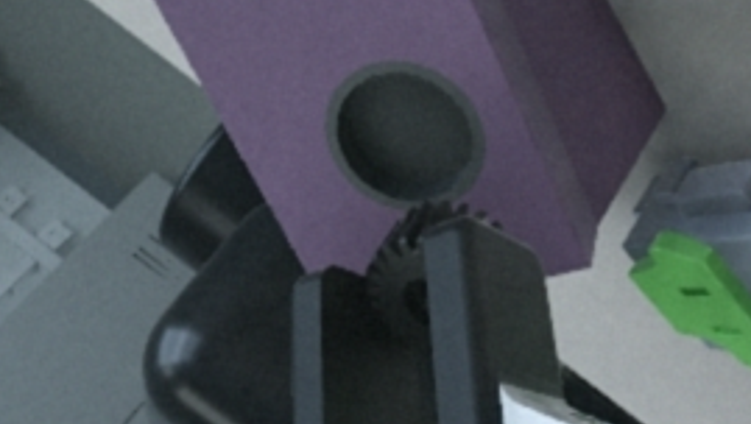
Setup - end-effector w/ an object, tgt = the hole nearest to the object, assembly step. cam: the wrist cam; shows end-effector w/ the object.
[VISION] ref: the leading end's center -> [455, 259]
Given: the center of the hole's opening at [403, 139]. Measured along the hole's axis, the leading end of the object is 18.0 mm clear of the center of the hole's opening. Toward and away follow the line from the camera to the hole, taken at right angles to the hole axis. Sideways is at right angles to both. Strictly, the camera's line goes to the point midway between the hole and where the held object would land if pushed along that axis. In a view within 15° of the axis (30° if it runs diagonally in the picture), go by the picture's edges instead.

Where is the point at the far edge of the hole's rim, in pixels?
[377, 191]

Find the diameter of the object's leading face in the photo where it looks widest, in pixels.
139 px

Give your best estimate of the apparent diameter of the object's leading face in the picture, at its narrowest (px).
111 px

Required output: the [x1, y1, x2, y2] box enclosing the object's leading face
[391, 198, 523, 316]

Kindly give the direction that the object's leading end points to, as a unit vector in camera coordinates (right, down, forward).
[0.34, -0.43, 0.84]

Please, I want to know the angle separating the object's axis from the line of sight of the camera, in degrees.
38 degrees

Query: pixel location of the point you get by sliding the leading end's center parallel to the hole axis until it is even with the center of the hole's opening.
[479, 202]

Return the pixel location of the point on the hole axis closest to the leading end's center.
[370, 189]

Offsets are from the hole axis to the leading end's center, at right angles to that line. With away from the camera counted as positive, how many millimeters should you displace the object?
-4 mm

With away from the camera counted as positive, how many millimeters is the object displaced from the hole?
4 mm
